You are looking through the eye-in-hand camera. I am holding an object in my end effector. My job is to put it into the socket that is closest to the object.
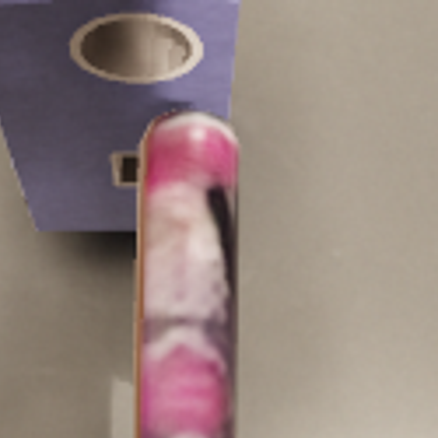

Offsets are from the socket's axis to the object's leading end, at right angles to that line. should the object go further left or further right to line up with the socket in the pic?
further left
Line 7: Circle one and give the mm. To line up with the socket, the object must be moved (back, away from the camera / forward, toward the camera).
Forward, toward the camera, 6.3 mm
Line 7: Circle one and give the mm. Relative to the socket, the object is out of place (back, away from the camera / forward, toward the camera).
Back, away from the camera, 6.3 mm
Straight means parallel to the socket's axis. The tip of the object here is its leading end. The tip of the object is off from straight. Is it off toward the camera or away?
toward
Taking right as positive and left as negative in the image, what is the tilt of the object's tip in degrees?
-2°
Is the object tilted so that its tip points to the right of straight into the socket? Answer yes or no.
no
